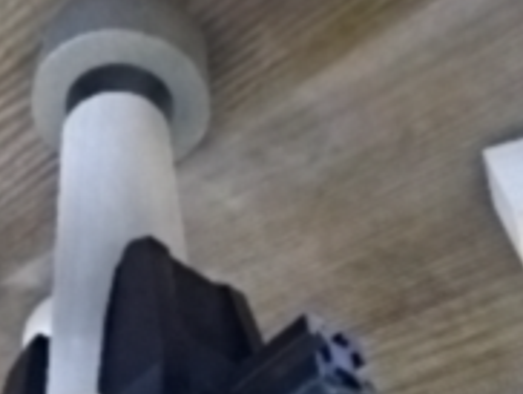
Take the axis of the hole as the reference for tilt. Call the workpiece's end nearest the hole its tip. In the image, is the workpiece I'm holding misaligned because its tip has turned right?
No
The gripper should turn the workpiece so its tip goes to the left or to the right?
So the tip goes to the right.
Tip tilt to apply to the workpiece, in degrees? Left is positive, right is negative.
-5°
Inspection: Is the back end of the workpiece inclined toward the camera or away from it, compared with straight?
The back end is inclined 3° toward the camera.
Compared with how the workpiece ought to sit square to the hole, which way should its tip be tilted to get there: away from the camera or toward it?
Toward it
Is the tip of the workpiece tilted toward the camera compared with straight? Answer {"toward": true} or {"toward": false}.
{"toward": false}
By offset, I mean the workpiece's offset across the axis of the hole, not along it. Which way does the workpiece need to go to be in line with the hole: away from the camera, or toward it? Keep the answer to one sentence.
It needs to go toward the camera.
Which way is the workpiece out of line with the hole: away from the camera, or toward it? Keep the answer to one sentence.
It is out of line away from the camera.
